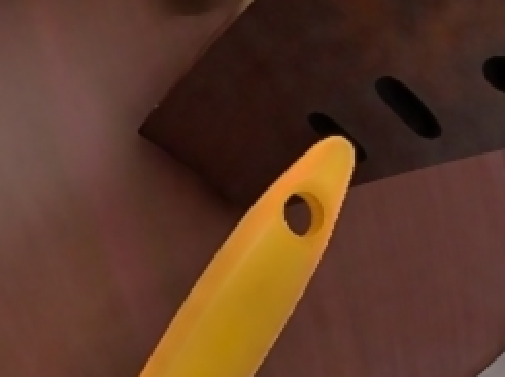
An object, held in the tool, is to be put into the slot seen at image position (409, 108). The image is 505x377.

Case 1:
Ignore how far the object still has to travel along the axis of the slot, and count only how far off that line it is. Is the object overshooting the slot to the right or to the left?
left
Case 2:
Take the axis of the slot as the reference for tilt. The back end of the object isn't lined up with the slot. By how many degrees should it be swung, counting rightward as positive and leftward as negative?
+4°
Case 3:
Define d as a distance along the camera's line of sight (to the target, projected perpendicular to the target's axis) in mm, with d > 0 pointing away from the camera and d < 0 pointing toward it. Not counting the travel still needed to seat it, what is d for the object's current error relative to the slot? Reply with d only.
-1.0
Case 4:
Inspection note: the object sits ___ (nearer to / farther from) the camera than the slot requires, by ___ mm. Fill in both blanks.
Nearer to, 1.0 mm
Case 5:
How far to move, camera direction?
1.0 mm away from the camera.
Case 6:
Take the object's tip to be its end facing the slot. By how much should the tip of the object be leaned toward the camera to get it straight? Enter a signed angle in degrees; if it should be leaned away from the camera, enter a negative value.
-6°
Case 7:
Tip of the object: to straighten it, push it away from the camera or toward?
Away
